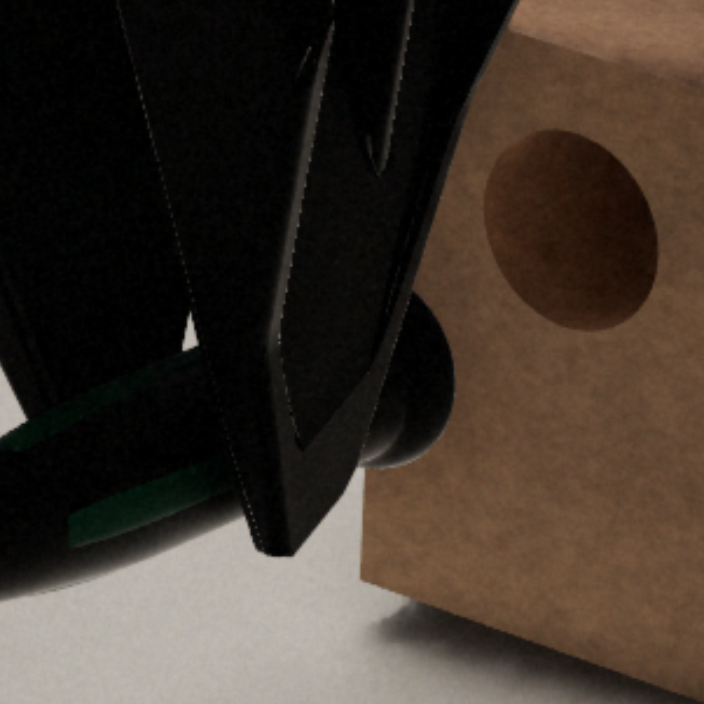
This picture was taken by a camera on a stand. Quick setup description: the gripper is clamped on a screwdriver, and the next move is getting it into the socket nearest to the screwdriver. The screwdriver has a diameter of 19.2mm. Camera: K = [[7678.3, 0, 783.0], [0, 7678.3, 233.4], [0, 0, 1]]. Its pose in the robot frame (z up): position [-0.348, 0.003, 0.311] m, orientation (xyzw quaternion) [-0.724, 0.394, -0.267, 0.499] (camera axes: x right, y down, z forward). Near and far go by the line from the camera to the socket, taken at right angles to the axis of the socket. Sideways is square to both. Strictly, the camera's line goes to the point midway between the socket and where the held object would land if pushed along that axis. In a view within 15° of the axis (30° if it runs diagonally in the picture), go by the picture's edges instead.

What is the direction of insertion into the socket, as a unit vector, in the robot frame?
[1.00, 0.00, 0.00]
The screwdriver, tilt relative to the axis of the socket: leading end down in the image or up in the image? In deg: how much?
3° down
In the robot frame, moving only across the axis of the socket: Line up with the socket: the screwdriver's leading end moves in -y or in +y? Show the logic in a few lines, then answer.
Move down in the image ≈ -2.5 mm, along [0.00, -0.56, -0.83]
Move away from the camera ≈ -5.0 mm, along [0.00, 0.83, -0.56]
y: -2.5 × -0.56 + -5.0 × 0.83 = -2.7 mm
So: -y
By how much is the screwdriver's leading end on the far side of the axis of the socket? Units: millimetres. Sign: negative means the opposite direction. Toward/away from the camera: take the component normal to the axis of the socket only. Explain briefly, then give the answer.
Leading end at (381, 362), socket at (570, 230)
Gap along the axis ≈ 27.3 mm
Pushed straight in, it lands at (547, 272)
Its miss has a component of 39.8 px away from the camera
Scale that way ≈ 7.97 px/mm
Offset = 39.8 / 7.97 = 5.0 mm
So: 5.0
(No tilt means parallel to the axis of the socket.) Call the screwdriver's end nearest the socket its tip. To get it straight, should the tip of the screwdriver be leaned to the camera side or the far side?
Lean it 3° to the camera side.
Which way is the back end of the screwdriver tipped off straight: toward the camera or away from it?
The back end is tipped toward the camera.
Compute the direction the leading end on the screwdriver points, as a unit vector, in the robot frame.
[1.00, 0.02, -0.08]
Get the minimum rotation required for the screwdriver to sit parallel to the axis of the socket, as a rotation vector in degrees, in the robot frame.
[0, -5, -1]
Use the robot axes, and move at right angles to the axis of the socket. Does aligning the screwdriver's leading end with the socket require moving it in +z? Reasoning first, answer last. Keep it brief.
Move down in the image ≈ -2.5 mm, along [0.00, -0.56, -0.83]
Move away from the camera ≈ -5.0 mm, along [0.00, 0.83, -0.56]
z: -2.5 × -0.83 + -5.0 × -0.56 = 4.9 mm
So: Yes
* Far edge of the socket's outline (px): (499, 269)
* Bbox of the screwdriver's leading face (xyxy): [298, 264, 464, 460]
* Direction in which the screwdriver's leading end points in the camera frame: [0.53, -0.23, 0.81]
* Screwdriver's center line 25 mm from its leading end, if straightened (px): (219, 449)
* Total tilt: 5°
